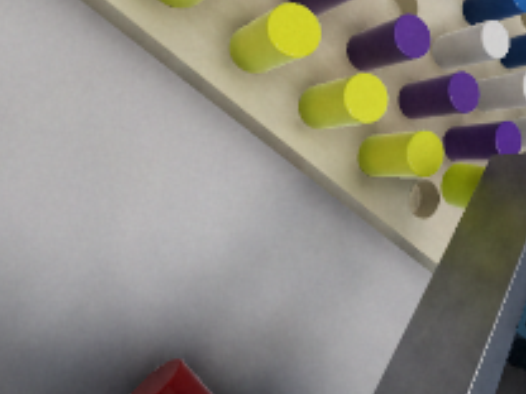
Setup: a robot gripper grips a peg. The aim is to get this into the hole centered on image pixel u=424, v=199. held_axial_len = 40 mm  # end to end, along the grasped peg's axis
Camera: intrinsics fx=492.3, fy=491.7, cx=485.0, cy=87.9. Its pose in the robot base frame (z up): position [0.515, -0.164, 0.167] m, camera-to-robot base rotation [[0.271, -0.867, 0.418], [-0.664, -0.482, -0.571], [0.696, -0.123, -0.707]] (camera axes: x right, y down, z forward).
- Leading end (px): (458, 184)
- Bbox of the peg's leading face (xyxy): [439, 162, 475, 207]
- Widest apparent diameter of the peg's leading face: 45 px
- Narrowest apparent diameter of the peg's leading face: 35 px
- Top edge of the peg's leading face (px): (460, 162)
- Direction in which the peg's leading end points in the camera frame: [-0.64, 0.02, 0.77]
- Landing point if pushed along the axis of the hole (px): (408, 183)
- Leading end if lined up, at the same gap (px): (474, 202)
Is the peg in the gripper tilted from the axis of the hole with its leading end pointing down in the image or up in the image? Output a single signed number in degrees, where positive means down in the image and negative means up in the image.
-7
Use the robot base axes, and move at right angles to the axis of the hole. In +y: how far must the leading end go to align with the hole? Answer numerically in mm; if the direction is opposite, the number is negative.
-9.1
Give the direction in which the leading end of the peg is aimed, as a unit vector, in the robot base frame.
[0.13, -0.03, -0.99]
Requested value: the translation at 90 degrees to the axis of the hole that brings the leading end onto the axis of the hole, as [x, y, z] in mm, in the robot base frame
[-2.6, -9.1, 0.0]
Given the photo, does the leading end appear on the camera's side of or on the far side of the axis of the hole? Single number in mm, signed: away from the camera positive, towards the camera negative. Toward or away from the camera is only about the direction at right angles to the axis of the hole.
-7.7
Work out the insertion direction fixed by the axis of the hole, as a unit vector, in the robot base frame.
[0.00, 0.00, -1.00]
